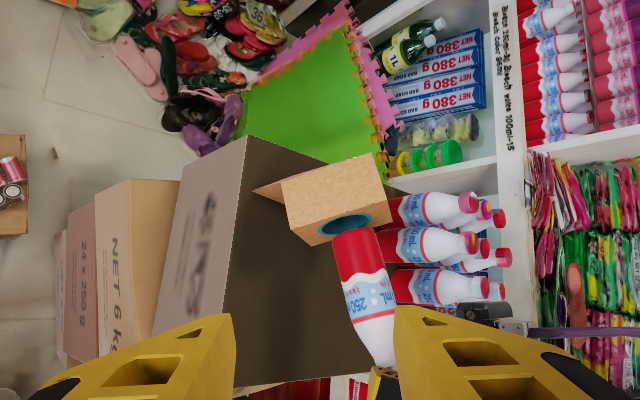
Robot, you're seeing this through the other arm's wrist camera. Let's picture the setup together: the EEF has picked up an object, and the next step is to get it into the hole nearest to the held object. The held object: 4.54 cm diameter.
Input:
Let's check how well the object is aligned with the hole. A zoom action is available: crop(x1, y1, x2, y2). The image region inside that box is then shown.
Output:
crop(220, 130, 490, 400)
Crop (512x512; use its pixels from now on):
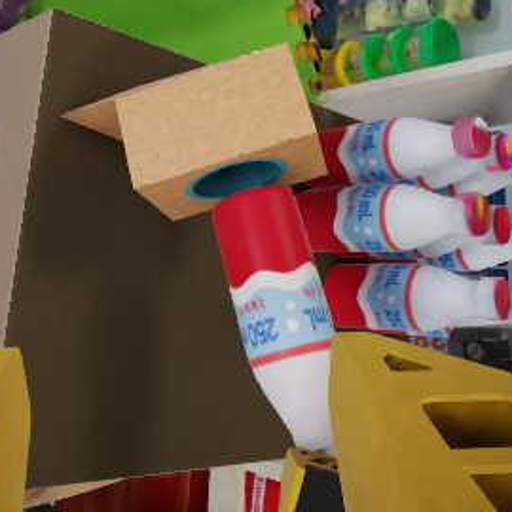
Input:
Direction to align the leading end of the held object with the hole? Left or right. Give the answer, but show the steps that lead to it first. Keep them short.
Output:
Leading end at (251, 198), hole at (236, 179)
Gap along the axis ≈ 7.8 mm
Pushed straight in, it lands at (247, 184)
Its miss has a component of 9.3 px right
Scale that way ≈ 1.87 px/mm
Offset = 9.3 / 1.87 = 5.0 mm
So: Left
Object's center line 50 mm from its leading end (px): (276, 289)
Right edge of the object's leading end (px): (290, 187)
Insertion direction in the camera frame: [-0.22, -0.89, 0.40]
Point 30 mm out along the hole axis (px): (251, 233)
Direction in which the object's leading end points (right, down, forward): [-0.22, -0.90, 0.38]
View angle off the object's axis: 74 deg
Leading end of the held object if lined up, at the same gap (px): (240, 193)
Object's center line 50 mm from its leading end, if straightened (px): (276, 288)
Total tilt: 1 deg
